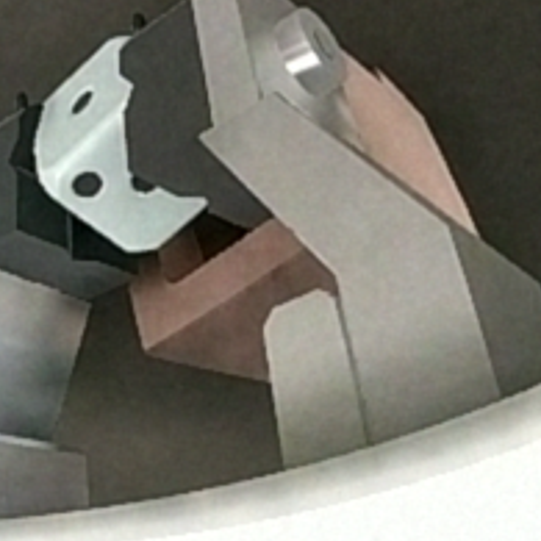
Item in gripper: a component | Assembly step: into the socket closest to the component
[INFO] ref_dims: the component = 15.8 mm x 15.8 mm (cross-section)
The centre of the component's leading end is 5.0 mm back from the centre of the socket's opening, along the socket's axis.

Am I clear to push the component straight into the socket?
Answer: Not yet. Swing the component's tail end 10 degrees toward the bottom of the picture and 10 degrees to the near side, pivoting on its leading end. Twist it 12 degrees clockwise, as seen from its tail end. Then push it straight in.

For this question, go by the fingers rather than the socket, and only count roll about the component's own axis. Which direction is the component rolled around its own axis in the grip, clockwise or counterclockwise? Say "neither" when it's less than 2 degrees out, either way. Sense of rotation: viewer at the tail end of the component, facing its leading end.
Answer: Counterclockwise
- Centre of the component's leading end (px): (179, 181)
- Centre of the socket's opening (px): (202, 196)
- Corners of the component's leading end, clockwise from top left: (118, 189), (210, 104), (252, 171), (143, 267)
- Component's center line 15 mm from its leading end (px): (86, 105)
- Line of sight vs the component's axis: 57 degrees
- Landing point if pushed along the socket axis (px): (206, 195)
